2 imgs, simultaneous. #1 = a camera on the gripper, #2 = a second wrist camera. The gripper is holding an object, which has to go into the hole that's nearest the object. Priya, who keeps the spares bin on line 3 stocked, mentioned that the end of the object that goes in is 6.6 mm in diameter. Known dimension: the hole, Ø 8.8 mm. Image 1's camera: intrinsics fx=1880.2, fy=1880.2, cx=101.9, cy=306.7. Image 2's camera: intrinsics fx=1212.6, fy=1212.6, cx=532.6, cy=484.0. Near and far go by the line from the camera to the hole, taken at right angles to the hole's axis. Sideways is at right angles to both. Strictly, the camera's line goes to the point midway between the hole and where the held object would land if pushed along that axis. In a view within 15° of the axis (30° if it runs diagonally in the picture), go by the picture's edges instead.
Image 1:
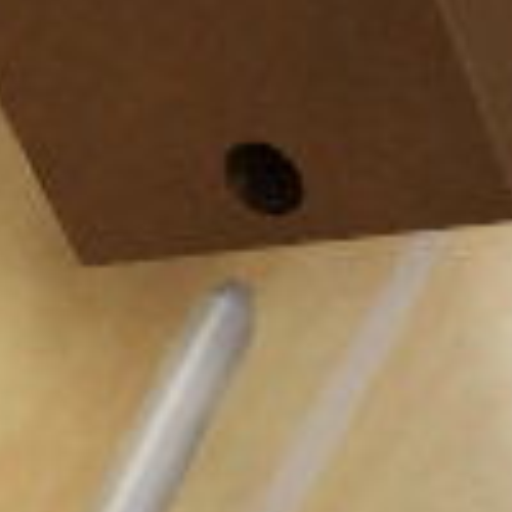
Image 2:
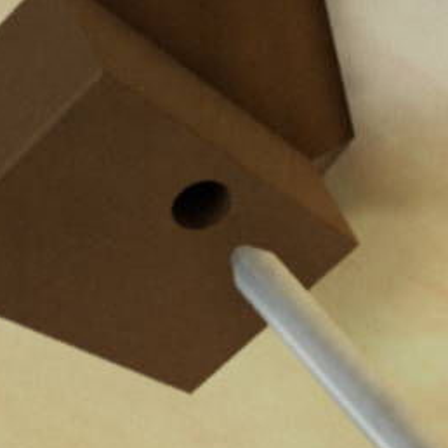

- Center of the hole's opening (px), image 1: (263, 179)
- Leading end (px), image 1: (239, 290)
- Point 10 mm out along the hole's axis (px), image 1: (219, 236)
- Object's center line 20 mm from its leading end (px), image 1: (152, 453)
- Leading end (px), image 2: (241, 254)
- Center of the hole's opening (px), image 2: (202, 205)
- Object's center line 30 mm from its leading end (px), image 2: (364, 401)
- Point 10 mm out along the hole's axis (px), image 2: (227, 255)
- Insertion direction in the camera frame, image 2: [-0.46, -0.77, 0.44]
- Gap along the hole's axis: 14.6 mm
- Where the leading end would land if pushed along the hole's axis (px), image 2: (203, 180)
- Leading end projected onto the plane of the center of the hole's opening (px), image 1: (302, 203)
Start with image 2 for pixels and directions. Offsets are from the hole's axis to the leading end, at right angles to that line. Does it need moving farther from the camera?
Yes.
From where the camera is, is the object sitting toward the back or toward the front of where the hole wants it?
front
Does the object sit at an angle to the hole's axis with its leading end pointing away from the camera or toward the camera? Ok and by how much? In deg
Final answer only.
Away, 2°
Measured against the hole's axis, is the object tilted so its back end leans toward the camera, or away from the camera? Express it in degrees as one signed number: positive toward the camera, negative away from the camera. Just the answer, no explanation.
2
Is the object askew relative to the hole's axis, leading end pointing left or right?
Left
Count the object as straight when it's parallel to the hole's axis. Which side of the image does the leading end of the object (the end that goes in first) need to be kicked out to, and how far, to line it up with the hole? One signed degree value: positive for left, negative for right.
-9°
